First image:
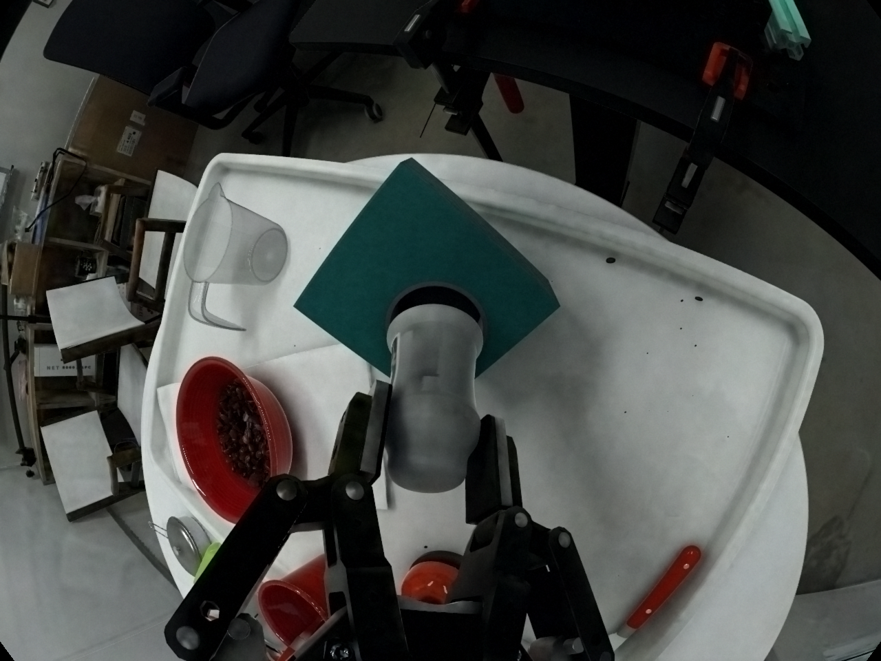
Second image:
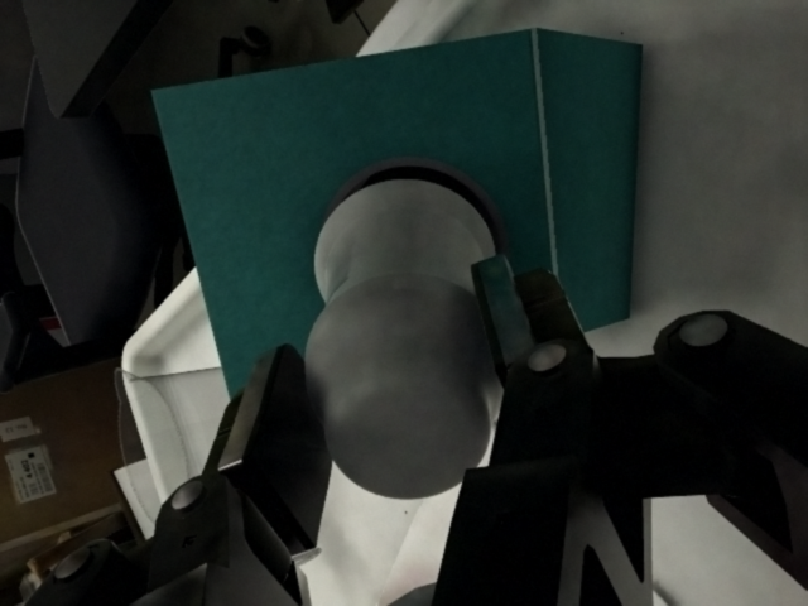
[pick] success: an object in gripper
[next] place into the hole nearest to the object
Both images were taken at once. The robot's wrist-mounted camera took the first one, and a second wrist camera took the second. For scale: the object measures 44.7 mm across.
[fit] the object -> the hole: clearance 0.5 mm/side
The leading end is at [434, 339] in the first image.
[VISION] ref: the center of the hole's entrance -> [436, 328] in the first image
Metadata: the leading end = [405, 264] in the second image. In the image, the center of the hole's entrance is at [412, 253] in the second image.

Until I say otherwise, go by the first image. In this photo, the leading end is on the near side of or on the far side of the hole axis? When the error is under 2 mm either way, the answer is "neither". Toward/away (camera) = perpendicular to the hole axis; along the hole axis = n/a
neither
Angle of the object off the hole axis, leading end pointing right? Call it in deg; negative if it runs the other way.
-4
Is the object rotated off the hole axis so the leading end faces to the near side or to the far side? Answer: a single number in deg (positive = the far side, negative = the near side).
-13
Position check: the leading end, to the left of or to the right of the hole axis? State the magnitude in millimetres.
Right, 0.3 mm
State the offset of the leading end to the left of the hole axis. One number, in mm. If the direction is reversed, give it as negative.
-0.3
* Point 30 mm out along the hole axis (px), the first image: [430, 364]
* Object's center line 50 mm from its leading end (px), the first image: [429, 433]
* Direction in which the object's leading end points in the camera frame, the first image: [0.03, -0.70, 0.72]
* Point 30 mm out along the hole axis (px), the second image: [386, 292]
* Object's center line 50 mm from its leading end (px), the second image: [406, 376]
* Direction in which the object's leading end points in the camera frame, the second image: [0.00, -0.47, 0.88]
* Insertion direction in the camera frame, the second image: [0.20, -0.35, 0.91]
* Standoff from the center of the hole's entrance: 10.2 mm
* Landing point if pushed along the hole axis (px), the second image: [413, 252]
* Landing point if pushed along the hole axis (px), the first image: [436, 328]
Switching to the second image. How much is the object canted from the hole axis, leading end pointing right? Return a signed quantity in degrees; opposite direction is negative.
-12
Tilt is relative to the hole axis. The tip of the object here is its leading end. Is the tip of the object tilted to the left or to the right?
The tip is tilted to the left.
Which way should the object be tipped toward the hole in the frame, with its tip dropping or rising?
dropping
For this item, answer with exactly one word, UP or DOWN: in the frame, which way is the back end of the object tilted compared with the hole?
DOWN
